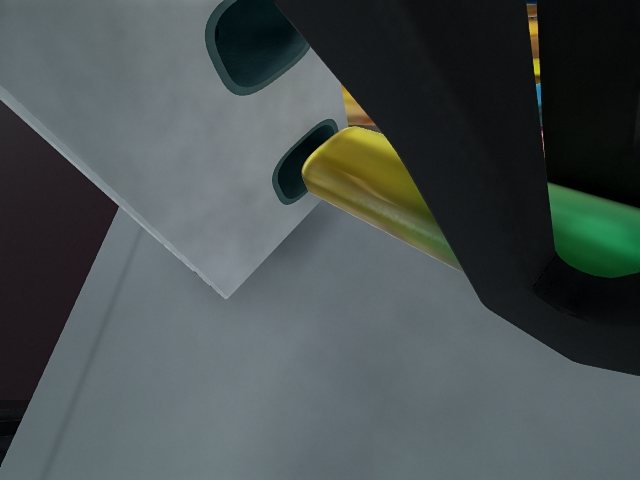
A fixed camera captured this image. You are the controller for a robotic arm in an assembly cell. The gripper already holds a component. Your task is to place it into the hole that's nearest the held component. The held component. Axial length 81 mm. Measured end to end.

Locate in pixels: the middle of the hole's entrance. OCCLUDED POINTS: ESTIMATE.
(309, 162)
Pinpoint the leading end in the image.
(328, 157)
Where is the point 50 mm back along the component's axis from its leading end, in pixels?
(555, 247)
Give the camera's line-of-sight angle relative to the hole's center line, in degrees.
50 degrees
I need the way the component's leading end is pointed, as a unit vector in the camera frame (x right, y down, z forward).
[-0.69, -0.45, 0.57]
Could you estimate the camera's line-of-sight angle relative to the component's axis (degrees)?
49 degrees
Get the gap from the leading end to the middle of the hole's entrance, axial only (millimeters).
8.2 mm
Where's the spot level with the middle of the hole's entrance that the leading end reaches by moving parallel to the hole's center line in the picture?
(304, 150)
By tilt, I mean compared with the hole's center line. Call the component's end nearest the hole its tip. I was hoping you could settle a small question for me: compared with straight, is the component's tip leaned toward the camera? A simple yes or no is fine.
No
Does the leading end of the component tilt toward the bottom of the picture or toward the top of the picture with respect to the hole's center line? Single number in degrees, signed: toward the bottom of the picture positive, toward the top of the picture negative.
-4
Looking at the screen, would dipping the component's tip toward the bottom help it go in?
Yes
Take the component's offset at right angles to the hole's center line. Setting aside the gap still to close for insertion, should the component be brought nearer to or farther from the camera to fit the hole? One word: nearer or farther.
farther
